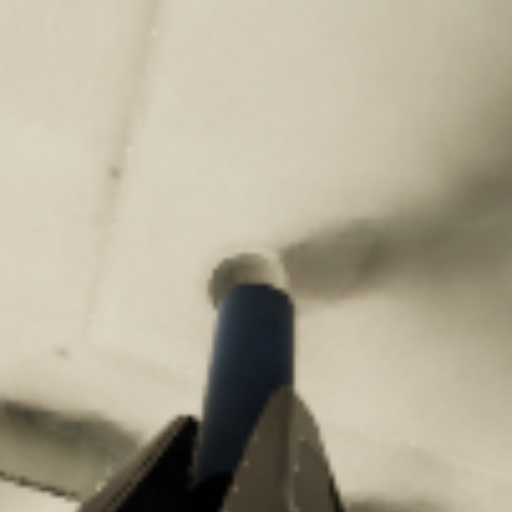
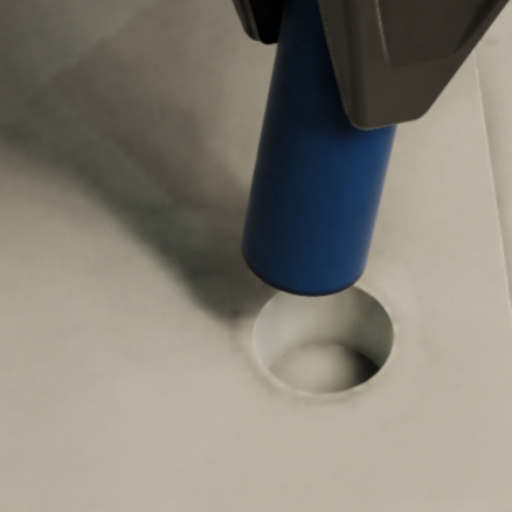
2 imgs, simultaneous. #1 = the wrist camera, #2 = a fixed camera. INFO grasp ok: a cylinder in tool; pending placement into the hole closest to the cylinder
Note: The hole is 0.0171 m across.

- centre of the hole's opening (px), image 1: (249, 291)
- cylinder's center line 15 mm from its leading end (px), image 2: (321, 165)
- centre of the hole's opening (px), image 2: (323, 335)
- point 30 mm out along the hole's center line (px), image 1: (227, 358)
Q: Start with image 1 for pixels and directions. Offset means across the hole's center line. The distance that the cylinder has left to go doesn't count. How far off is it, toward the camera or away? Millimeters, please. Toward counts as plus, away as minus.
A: +2.1 mm
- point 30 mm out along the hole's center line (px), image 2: (322, 185)
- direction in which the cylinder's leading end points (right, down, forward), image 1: [0.00, -0.64, 0.77]
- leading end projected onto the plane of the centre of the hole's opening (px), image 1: (264, 287)
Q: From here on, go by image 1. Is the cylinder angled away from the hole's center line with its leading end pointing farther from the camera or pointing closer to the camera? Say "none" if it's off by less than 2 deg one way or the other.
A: closer
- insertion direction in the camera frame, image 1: [0.06, -0.49, 0.87]
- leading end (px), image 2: (303, 253)
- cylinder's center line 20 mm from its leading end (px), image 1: (251, 380)
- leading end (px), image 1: (256, 314)
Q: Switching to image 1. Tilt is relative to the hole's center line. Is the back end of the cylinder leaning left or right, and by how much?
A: Right, 6°
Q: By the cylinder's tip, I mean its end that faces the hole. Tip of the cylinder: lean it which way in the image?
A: Right
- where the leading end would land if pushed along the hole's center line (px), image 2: (304, 319)
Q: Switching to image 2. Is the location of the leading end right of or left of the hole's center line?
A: left
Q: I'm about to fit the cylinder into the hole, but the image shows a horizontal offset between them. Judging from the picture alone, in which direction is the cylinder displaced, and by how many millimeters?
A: Left, 2.3 mm.
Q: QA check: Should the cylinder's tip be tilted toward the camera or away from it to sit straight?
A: The tip should be tilted 7° away from the camera.
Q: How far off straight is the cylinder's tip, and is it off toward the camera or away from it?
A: 7°, toward the camera
